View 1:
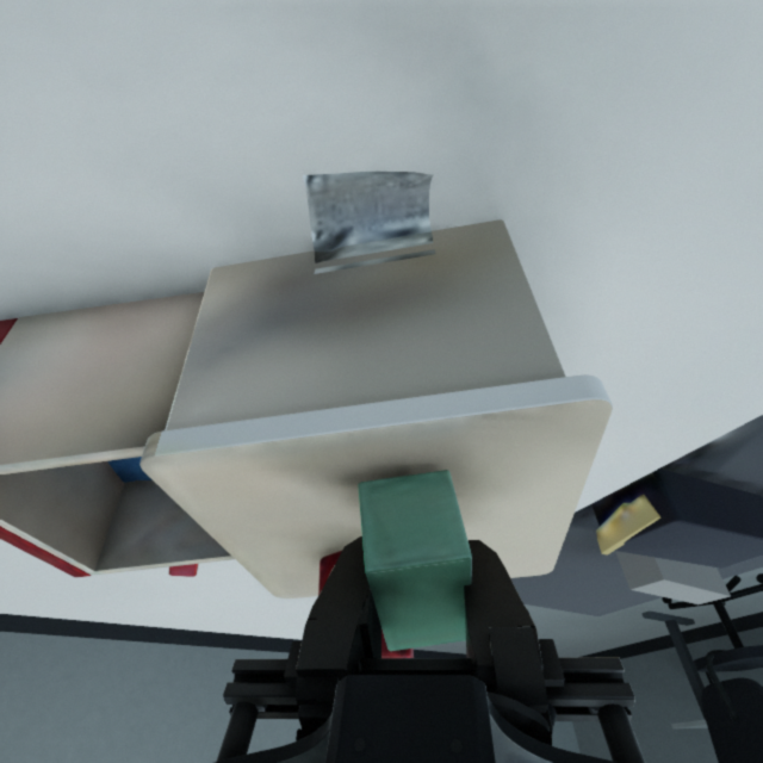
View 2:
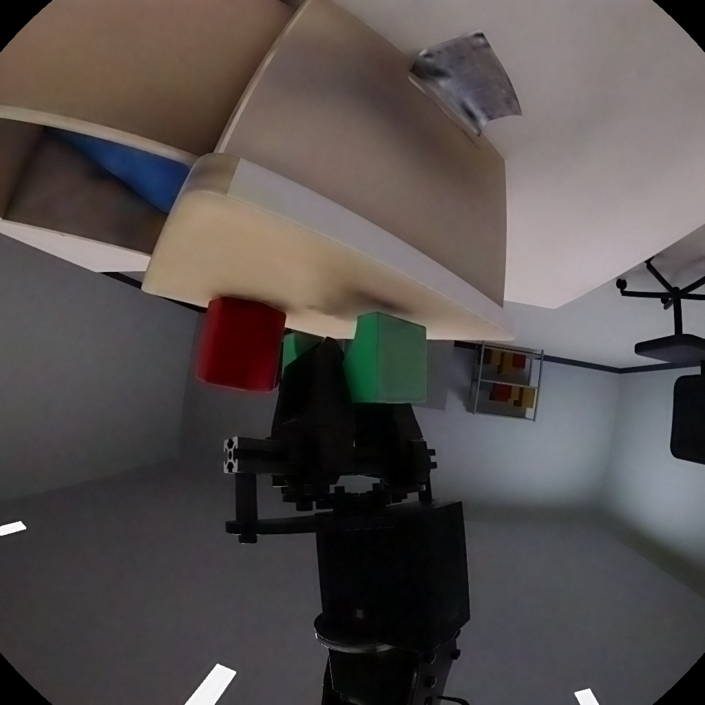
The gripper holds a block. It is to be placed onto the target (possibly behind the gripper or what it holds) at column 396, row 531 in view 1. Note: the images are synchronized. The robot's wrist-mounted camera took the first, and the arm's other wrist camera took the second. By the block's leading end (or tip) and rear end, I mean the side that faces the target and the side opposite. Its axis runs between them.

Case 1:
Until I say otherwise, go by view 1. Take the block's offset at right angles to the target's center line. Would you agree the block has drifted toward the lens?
Yes
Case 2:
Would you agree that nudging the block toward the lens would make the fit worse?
Yes
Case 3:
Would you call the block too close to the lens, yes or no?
Yes
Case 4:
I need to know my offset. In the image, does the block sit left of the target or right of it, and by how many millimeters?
Right of it, 5.5 mm
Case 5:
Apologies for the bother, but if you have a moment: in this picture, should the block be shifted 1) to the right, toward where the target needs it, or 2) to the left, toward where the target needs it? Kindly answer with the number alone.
2
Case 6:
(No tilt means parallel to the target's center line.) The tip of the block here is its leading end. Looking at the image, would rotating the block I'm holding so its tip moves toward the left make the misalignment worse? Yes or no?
Yes
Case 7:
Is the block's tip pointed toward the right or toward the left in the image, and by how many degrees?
Toward the left, 3°
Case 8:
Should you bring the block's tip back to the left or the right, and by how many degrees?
The right, 3°
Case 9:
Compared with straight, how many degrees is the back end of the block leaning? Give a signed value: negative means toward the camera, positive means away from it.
-8°
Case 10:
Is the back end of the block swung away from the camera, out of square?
No
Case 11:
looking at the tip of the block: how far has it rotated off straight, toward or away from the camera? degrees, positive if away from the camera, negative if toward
+8°
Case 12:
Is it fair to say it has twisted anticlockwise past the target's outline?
No
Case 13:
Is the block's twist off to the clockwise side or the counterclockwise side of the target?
clockwise
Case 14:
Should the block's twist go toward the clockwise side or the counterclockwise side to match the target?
counterclockwise
